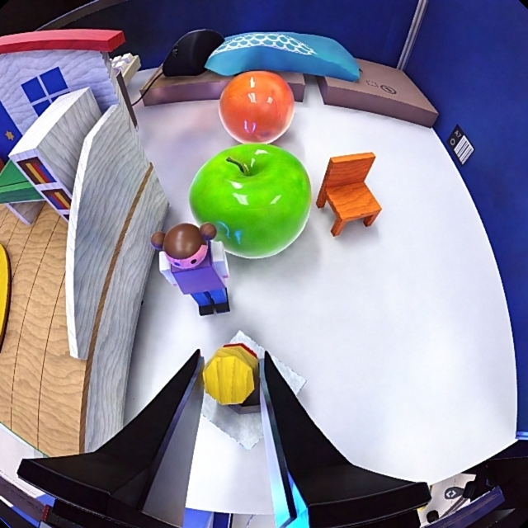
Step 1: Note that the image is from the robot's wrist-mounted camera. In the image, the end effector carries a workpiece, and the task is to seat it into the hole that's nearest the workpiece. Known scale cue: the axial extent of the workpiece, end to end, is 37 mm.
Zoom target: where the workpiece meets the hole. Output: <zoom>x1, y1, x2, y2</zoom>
<zoom>150, 290, 300, 440</zoom>
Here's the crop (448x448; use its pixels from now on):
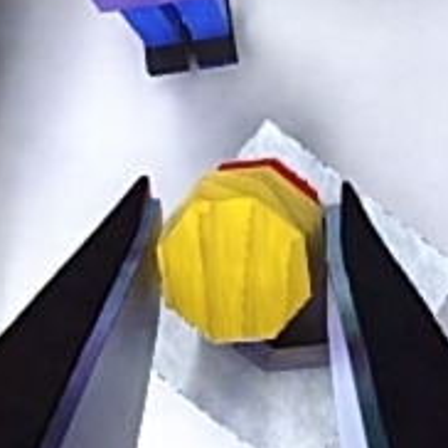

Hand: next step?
Swing the workpiece's tail end 12° up in the image, pivoting on its leading end. Shift the workpiece 5.6 mm right and 11.5 mm down in the image. Then push it straight in.

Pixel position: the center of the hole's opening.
[291, 286]

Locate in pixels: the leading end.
[257, 220]

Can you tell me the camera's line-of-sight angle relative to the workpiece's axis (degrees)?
11°

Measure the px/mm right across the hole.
5.8

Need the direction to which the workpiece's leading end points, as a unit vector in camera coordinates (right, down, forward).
[-0.03, 0.22, 0.98]

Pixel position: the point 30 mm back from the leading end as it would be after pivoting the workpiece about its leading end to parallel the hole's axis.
[240, 214]

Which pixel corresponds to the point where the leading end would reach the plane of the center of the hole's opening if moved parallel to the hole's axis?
[259, 221]
